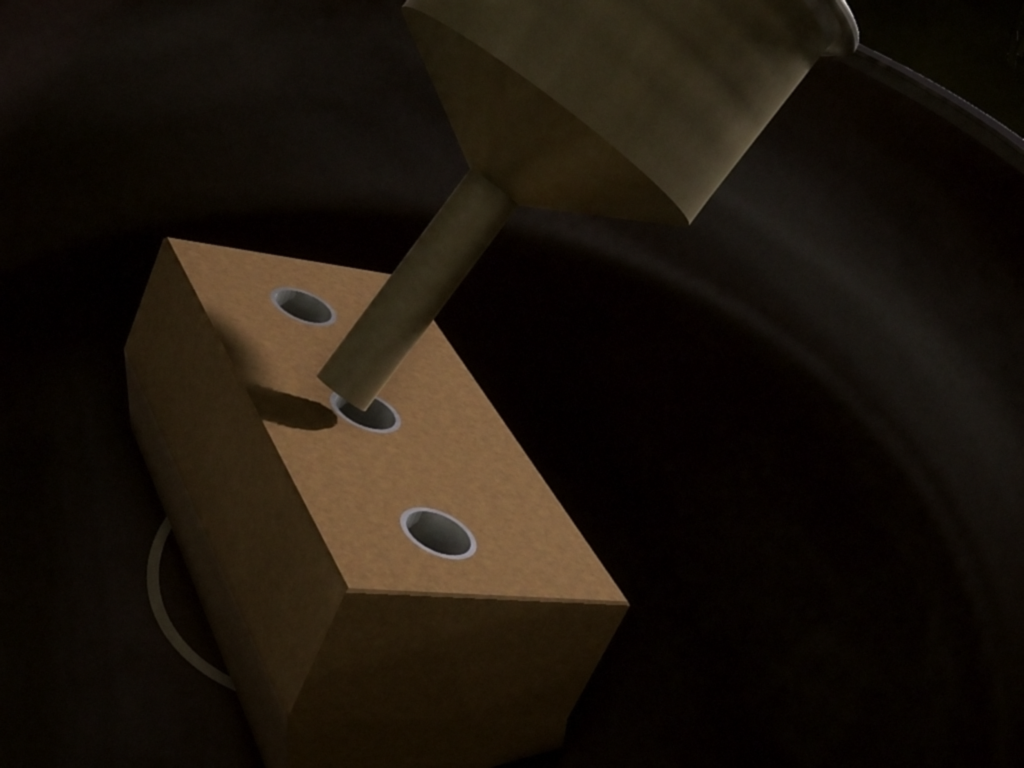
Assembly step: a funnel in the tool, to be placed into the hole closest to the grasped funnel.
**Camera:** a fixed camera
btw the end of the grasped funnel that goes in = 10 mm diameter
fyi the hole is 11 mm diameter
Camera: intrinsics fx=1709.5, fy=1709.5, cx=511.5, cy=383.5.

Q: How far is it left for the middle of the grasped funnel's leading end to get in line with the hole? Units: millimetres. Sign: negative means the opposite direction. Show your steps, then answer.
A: Leading end at x=341, y=393, hole at x=365, y=410
Gap along the axis ≈ 4.8 mm
Pushed straight in, it lands at x=330, y=416
Its miss has a component of 29.3 px left
Scale that way ≈ 5.93 px/mm
Offset = 29.3 / 5.93 = 4.9 mm
Final answer: -4.9
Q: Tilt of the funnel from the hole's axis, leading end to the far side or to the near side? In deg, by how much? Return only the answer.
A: Near side, 22 degrees
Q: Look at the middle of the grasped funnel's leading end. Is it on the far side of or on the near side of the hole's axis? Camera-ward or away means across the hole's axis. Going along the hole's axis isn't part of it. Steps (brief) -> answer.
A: Leading end at x=341, y=393, hole at x=365, y=410
Gap along the axis ≈ 4.8 mm
Pushed straight in, it lands at x=330, y=416
Its miss has a component of 19.5 px to the near side
Scale that way ≈ 2.81 px/mm
Offset = 19.5 / 2.81 = 6.9 mm
Final answer: Near side
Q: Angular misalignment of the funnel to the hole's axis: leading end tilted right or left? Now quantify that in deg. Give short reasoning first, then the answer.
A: Leading end at x=341, y=393
50 mm back along its center line: x=521, y=151
If it were straight, that would be at x=454, y=128
The difference has a component of 71.3 px right
At about 6.29 px/mm, that's 71.3 / 6.29 = 11.3 mm
Its rear end leans asin(11.3 / 50) = 13° that way, so its leading end points left
Final answer: Left, 13 degrees
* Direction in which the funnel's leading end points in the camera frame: [-0.60, 0.80, 0.03]
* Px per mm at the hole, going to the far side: 2.7
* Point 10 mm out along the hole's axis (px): x=386, y=362
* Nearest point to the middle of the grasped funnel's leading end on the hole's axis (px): x=375, y=387
